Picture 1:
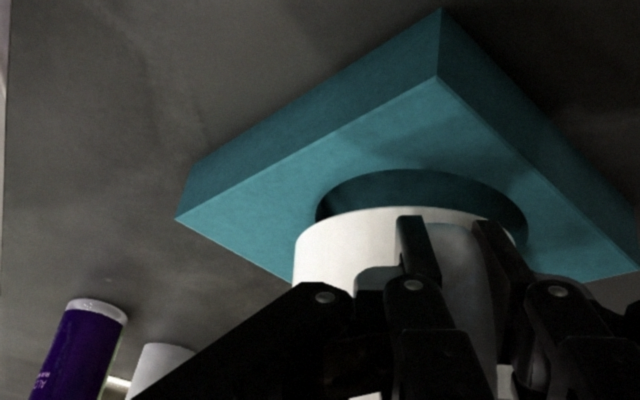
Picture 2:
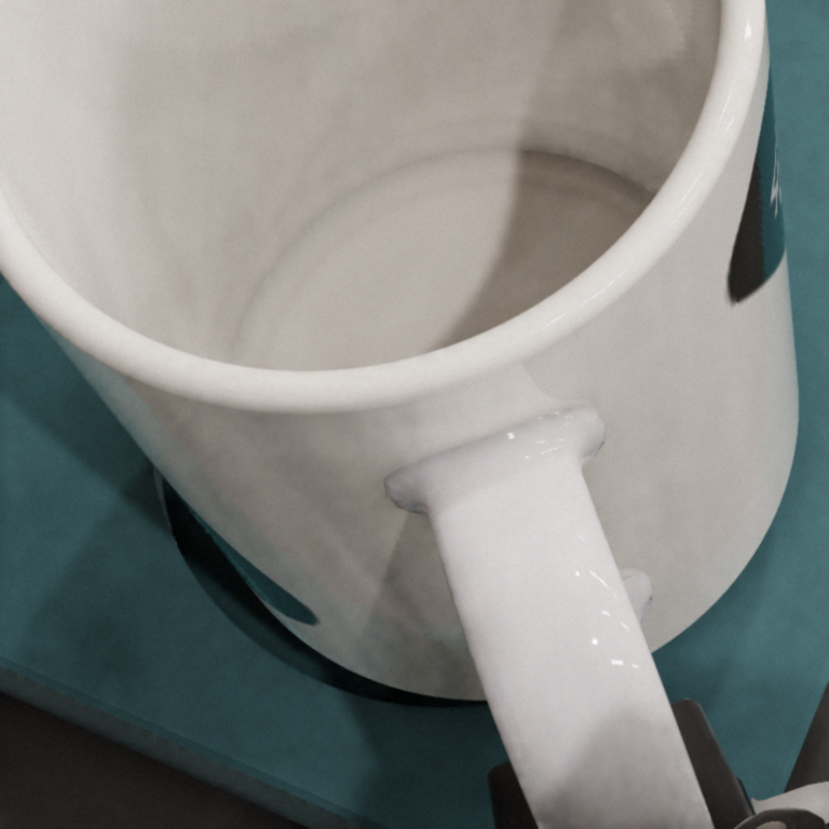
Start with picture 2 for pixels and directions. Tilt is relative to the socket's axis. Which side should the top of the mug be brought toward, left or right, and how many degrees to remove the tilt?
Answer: Right, 9°

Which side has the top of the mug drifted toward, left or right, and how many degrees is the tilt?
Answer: Left, 9°

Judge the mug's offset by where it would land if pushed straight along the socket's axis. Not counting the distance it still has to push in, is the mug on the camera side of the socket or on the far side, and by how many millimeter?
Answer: On the camera side, 3.9 mm.

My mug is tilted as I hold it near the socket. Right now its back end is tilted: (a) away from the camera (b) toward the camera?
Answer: a

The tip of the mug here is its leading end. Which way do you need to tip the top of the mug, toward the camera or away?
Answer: toward

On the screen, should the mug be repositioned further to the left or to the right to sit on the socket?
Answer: It should be repositioned further to the left.
